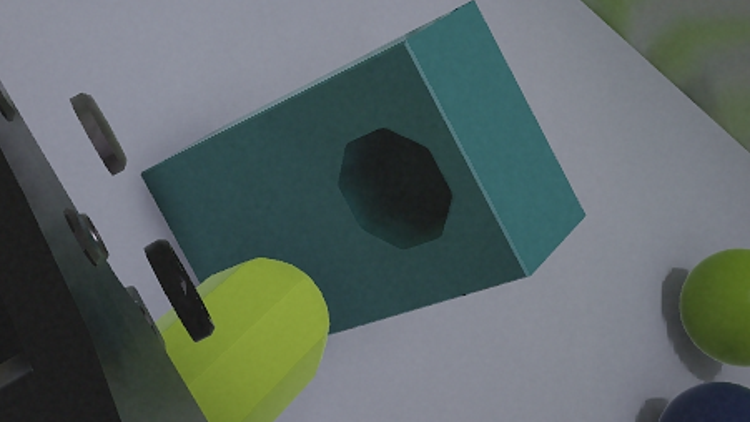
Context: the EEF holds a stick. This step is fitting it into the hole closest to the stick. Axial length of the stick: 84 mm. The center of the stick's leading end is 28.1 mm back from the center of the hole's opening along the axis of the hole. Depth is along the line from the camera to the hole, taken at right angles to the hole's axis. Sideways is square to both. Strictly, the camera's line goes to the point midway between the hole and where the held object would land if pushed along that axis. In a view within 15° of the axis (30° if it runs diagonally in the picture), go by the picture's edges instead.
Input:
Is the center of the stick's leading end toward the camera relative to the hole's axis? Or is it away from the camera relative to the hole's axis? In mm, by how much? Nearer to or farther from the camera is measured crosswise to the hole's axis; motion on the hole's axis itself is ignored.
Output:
Away, 5.7 mm
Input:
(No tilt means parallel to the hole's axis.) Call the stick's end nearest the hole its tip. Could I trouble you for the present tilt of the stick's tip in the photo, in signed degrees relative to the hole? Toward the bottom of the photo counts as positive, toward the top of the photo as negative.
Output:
-3°
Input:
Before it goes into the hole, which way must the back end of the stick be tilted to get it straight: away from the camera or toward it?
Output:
The back end must be tilted 3° away from the camera.
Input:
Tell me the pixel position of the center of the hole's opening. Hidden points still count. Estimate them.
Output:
(393, 189)
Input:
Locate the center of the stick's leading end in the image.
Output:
(286, 303)
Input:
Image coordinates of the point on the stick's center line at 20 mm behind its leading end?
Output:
(208, 376)
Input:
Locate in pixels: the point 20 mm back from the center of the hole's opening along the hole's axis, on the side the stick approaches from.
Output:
(325, 243)
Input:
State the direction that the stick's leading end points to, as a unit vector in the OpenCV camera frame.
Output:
[0.49, -0.36, 0.79]
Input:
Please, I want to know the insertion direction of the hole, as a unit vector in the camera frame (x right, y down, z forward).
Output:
[0.55, -0.36, 0.75]
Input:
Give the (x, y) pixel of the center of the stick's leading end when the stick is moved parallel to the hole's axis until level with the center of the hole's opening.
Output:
(384, 223)
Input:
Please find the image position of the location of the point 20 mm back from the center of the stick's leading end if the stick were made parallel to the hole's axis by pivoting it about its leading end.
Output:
(199, 374)
